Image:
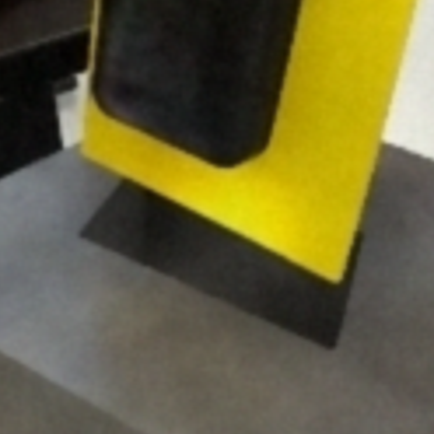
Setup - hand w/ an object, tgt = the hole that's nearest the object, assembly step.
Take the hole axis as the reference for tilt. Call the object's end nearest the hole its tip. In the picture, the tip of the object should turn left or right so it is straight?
right
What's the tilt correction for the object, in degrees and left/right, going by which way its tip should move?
4.8° right
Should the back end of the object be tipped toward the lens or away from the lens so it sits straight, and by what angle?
Away from the lens, 2.7°
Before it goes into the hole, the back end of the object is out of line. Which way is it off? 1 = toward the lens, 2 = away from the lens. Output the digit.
1
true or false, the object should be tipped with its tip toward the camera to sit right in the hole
true
